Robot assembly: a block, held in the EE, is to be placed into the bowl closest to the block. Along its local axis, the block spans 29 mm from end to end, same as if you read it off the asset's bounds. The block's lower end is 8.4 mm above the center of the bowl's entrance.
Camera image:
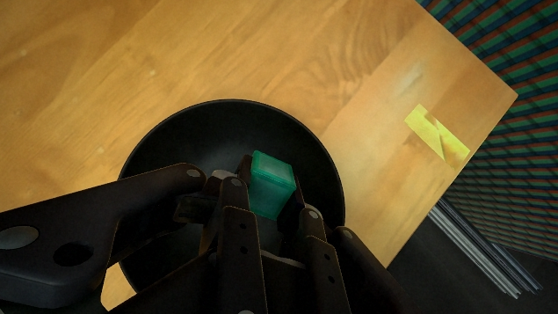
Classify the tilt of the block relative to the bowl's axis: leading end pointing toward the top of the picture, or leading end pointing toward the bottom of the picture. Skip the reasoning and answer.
Up

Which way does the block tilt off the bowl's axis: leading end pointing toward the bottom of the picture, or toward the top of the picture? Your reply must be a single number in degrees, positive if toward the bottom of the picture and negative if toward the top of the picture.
-27

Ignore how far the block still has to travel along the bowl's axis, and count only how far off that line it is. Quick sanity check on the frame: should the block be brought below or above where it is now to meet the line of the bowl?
Below

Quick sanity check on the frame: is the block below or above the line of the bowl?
Above

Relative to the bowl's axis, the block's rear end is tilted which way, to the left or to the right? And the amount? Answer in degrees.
Left, 1°
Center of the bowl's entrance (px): (232, 212)
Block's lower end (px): (265, 173)
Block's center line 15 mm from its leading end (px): (265, 184)
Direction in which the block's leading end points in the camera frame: [-0.06, -0.40, 0.92]
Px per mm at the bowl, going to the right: 1.4
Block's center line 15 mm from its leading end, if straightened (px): (265, 173)
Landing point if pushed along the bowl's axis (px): (265, 172)
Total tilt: 27°
